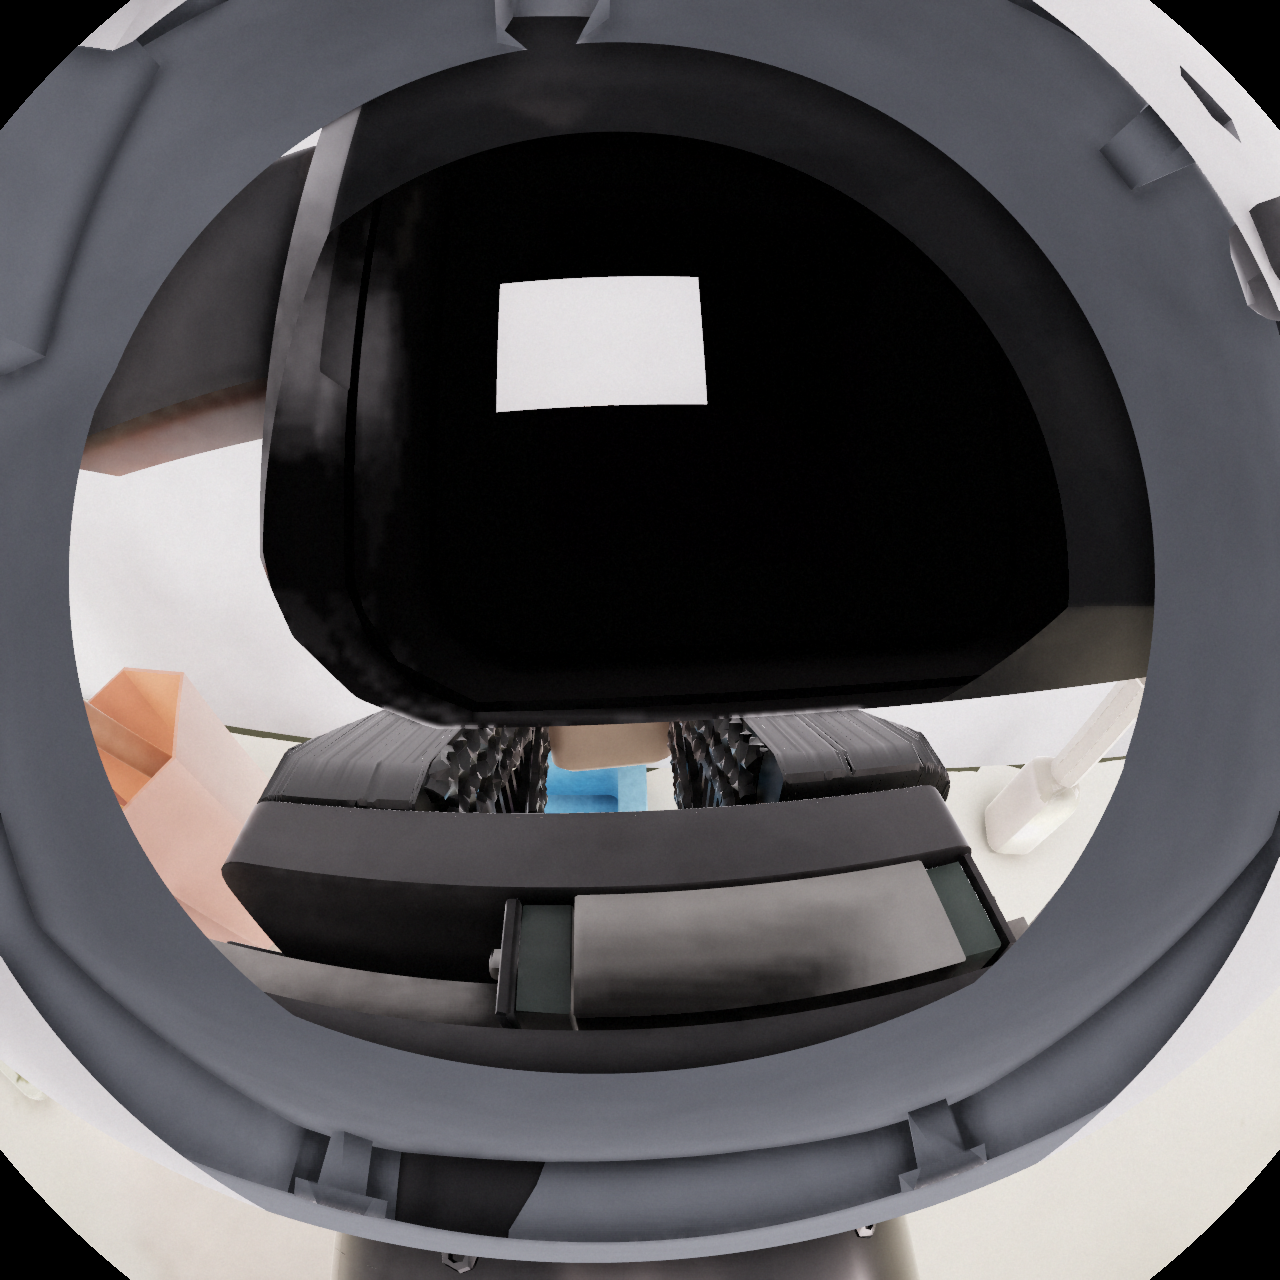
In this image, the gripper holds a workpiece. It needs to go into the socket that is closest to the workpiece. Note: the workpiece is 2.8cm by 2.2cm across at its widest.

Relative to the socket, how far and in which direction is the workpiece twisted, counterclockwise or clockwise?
It's twisted 7° counterclockwise.
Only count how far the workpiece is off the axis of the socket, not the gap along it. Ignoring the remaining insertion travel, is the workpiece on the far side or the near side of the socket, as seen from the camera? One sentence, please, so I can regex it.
It is on the near side.
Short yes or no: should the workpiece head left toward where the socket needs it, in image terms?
Yes
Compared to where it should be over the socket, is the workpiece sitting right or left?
right
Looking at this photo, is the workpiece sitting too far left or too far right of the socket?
It's sitting too far right.
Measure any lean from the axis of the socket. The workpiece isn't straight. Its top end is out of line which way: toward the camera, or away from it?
away
